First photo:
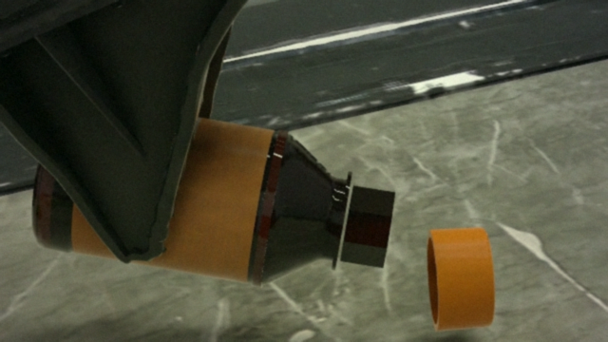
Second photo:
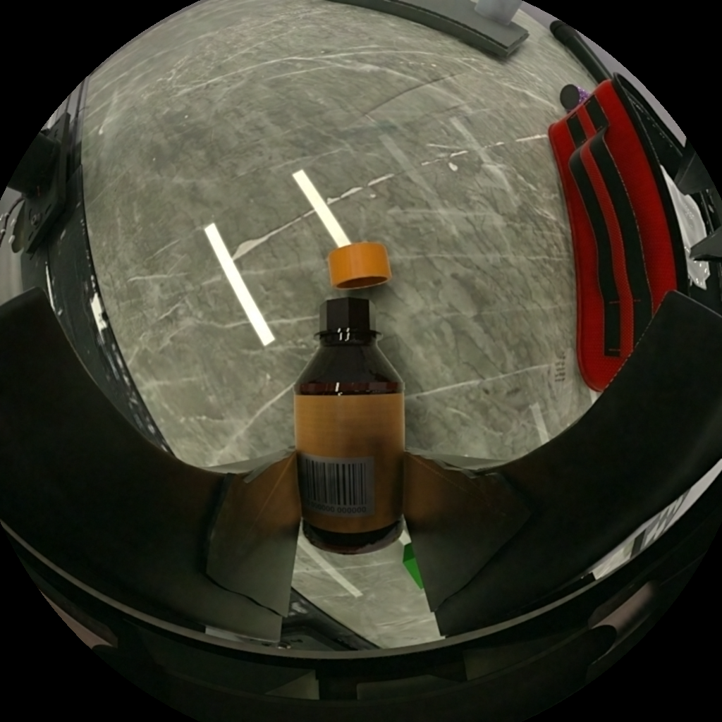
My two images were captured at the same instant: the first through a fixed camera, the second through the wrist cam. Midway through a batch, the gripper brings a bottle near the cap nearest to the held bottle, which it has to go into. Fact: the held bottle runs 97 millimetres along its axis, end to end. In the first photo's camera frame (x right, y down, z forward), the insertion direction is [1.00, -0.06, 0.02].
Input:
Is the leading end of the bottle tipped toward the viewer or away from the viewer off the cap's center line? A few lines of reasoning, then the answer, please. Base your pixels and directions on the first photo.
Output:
If it were straight, the bottle would be seen about 86° from end-on
It's seen about 88° from end-on
Its rear end leans 88 - 86 = 2° away from the viewer, so its leading end points toward the viewer
So: toward
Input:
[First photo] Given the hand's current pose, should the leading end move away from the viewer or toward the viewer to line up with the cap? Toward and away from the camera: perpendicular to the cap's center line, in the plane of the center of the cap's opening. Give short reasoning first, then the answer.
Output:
The first photo: leading end at (389, 228), cap at (432, 280)
The second photo: leading end at (347, 305), cap at (361, 282)
Let g be the gap along the axis, d the offset away from the first photo's camera, and s the offset downward in the first photo
s ≈ -15.1 mm
In the first photo it looks 10.9 mm out along the axis: 1.0 g + 0.1 d = 10.9
In the second photo it looks -7.3 mm across the axis (right is positive): -0.92 d + 0.39 s = -7.3
Solving: g = 10.7 mm, d = 1.5 mm
So: toward
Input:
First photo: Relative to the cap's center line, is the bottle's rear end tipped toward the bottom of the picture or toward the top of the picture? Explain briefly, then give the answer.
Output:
Leading end at (389, 228)
50 mm back along its center line: (213, 197)
If it were straight, that would be at (210, 239)
The difference has a component of 42.1 px toward the top of the picture
At about 3.59 px/mm, that's 42.1 / 3.59 = 11.7 mm
Its rear end leans asin(11.7 / 50) = 14° that way, so its leading end points toward the bottom of the picture
So: up
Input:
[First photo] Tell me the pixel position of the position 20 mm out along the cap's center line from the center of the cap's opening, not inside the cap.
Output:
(360, 285)
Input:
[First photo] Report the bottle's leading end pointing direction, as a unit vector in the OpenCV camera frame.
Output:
[0.98, 0.17, -0.02]
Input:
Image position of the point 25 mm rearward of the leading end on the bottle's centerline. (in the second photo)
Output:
(348, 365)
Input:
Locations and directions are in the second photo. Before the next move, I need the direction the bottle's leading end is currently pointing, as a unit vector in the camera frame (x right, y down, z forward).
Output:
[-0.02, -0.99, 0.10]
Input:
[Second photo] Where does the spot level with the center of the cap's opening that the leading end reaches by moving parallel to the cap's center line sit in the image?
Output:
(343, 279)
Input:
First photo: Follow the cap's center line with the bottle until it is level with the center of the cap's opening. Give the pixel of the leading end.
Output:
(428, 226)
